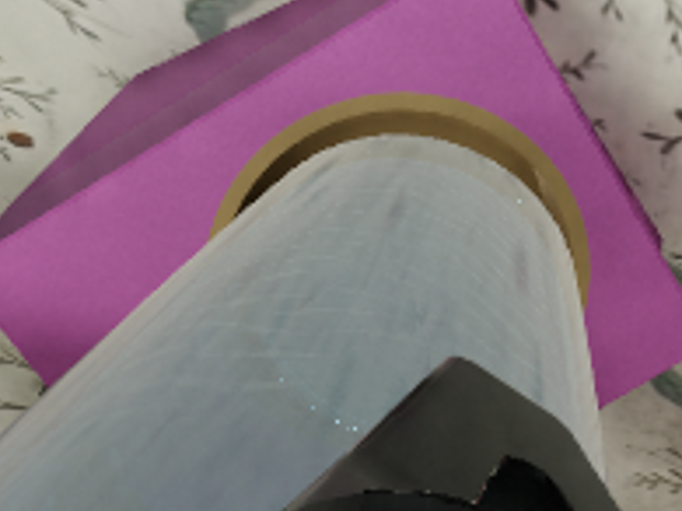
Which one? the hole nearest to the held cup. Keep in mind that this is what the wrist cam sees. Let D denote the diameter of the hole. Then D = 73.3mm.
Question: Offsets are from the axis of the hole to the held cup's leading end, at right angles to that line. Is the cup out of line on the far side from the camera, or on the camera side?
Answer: On the camera side, 2.7 mm.
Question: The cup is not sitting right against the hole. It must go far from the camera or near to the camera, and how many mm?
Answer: Far from the camera, by 2.7 mm.
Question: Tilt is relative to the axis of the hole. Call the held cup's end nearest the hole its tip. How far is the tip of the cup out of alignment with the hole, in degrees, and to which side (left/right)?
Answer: 12.6 degrees, right
